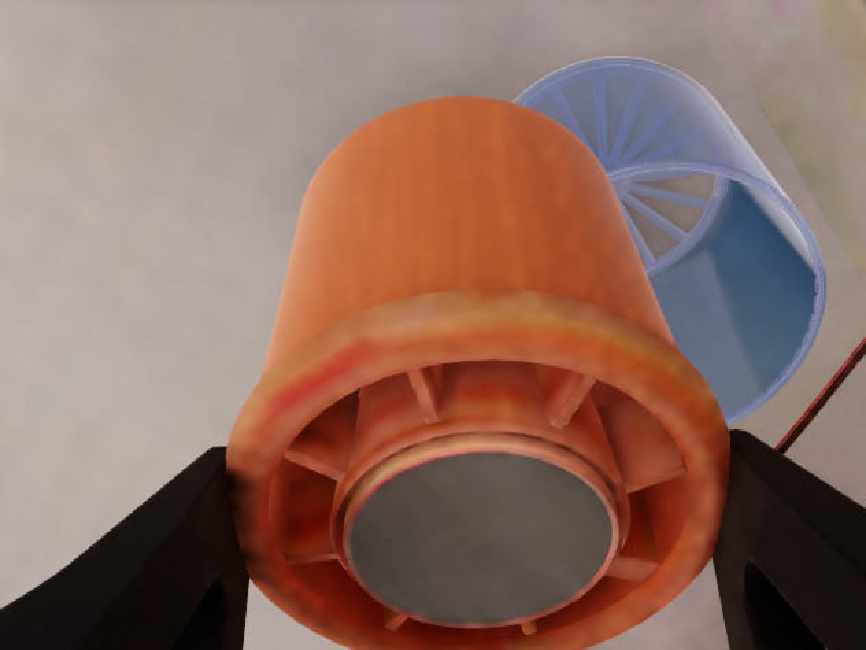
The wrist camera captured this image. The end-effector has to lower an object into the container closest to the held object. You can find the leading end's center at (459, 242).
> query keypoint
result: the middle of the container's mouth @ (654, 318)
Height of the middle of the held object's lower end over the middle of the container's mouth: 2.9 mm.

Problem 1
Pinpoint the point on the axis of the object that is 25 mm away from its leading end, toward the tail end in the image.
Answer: (466, 346)
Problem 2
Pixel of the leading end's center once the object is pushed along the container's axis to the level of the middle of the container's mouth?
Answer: (458, 234)
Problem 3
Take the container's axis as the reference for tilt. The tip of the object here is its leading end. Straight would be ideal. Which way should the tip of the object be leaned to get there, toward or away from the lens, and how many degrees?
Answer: Away from the lens, 6°
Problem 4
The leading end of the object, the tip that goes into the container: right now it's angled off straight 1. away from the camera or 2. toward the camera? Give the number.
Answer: 2
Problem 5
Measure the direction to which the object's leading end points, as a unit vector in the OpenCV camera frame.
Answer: [-0.03, -0.62, 0.78]
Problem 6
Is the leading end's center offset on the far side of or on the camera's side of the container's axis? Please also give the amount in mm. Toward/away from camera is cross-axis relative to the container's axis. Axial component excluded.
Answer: 24 mm to the camera's side
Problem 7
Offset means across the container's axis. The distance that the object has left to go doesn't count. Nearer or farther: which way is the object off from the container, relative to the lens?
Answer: Nearer
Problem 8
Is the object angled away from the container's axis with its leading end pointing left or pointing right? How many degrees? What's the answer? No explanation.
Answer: 1° right
